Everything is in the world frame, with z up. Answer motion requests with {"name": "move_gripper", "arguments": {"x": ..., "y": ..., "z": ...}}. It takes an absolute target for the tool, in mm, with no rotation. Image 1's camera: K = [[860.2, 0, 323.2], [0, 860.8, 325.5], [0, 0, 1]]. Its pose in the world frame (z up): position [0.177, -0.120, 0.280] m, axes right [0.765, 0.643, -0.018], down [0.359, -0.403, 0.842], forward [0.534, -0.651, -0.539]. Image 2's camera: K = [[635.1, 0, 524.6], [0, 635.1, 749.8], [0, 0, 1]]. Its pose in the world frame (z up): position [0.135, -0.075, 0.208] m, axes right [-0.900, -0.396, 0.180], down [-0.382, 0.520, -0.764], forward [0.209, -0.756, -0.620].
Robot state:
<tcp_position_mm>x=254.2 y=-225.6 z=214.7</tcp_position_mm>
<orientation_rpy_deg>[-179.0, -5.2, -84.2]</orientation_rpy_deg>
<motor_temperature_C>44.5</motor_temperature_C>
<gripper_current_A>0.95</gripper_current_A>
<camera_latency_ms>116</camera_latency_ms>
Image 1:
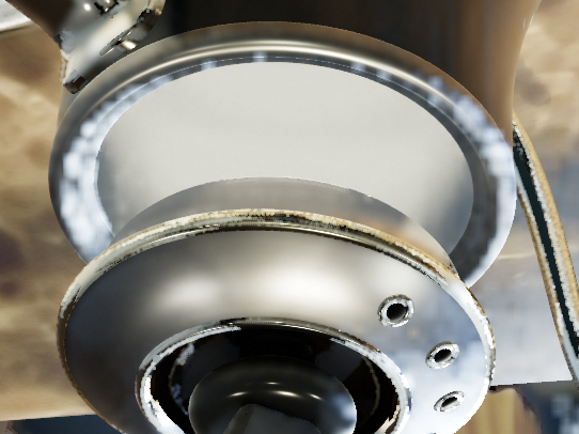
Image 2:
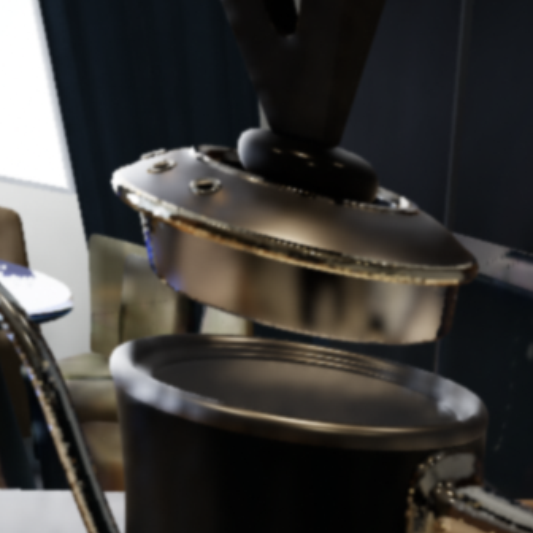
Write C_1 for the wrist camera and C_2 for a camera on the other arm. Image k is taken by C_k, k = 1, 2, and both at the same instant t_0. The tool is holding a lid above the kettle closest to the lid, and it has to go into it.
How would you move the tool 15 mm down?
{"name": "move_gripper", "arguments": {"x": 254.2, "y": -225.6, "z": 199.7}}

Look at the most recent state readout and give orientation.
[-179.0, -5.2, -84.2]

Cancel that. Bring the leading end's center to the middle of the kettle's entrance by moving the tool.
{"name": "move_gripper", "arguments": {"x": 250.9, "y": -222.0, "z": 198.1}}
